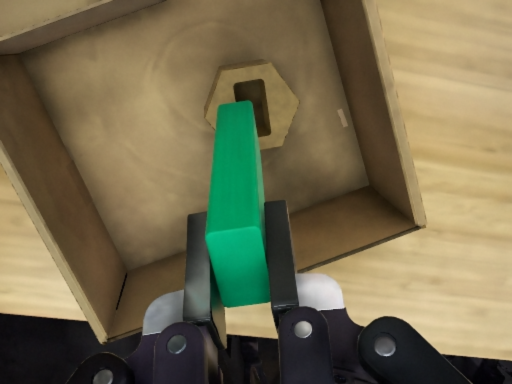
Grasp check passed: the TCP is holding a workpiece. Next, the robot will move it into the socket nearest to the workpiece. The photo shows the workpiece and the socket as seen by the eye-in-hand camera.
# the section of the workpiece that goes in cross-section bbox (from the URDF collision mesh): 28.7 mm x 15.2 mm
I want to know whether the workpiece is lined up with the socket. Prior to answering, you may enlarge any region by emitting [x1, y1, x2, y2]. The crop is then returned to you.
[160, 0, 420, 260]
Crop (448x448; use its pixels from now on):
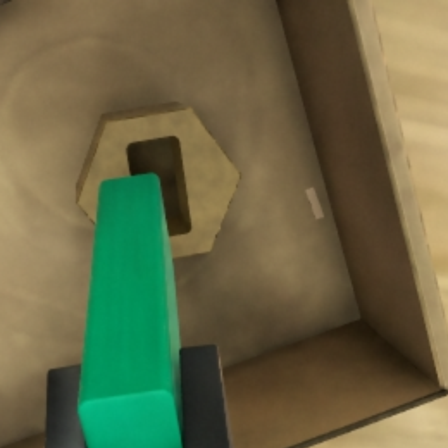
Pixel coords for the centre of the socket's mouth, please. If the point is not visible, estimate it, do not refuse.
(159, 189)
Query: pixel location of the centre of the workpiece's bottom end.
(137, 228)
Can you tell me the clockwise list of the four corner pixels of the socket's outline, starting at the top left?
(125, 143), (178, 134), (192, 232), (141, 241)
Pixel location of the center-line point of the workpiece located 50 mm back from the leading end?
(138, 333)
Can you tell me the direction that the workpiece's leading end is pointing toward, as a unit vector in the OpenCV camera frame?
[-0.03, -0.54, 0.84]
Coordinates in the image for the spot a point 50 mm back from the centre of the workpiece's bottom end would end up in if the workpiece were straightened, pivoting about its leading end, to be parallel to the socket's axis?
(156, 278)
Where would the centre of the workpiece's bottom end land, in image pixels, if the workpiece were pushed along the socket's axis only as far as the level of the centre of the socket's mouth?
(128, 204)
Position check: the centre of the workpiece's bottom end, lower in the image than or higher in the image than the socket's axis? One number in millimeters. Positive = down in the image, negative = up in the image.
+4.5
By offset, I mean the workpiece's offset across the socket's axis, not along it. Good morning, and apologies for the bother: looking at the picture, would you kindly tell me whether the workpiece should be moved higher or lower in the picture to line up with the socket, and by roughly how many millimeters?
Higher, by 4.5 mm
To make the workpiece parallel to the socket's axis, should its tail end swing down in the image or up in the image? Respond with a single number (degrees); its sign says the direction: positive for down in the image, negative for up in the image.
-14
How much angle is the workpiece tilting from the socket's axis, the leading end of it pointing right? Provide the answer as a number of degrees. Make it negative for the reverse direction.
+4
